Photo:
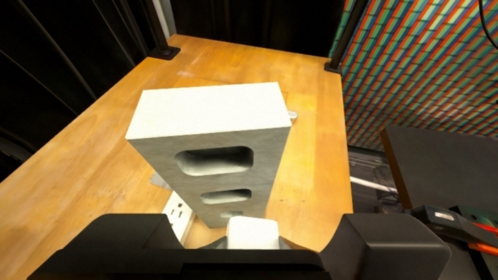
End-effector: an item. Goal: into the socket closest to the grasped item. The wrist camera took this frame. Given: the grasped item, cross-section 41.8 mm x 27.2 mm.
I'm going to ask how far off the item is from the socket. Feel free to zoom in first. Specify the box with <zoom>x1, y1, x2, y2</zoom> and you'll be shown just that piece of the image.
<zoom>190, 100, 370, 280</zoom>
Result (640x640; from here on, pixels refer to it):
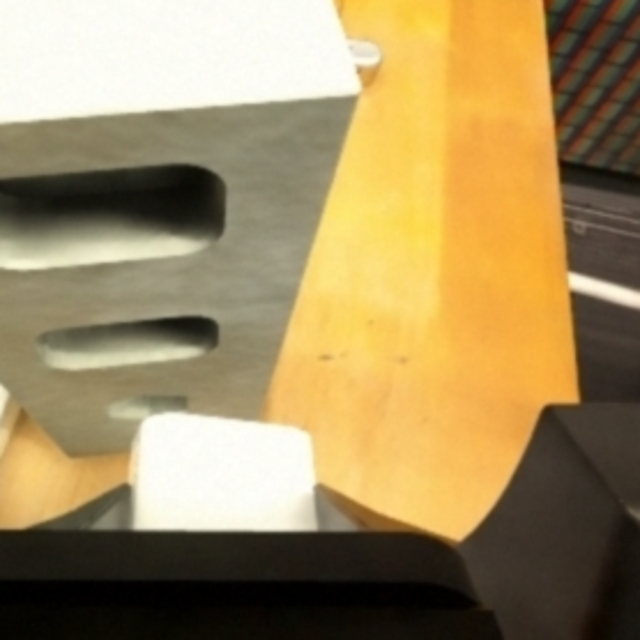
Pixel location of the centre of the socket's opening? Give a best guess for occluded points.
(129, 344)
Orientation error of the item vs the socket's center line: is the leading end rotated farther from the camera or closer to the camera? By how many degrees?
farther, 10°
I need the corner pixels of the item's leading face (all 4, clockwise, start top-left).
(147, 408), (320, 429), (281, 469), (126, 452)
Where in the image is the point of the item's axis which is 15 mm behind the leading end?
(220, 509)
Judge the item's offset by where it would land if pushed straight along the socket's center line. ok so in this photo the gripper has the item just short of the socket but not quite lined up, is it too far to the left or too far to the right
too far to the right
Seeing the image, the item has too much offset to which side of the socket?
The right
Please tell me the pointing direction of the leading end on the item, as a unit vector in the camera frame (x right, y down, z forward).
[0.01, -0.69, 0.72]
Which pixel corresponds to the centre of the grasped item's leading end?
(220, 441)
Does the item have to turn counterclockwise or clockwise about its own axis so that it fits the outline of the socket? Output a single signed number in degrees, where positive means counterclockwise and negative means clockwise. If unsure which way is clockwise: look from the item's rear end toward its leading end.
16
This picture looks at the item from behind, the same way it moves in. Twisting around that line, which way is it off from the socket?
Clockwise.
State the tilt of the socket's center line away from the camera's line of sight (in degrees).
71°
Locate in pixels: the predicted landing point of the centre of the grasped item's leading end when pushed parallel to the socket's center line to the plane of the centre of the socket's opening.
(209, 341)
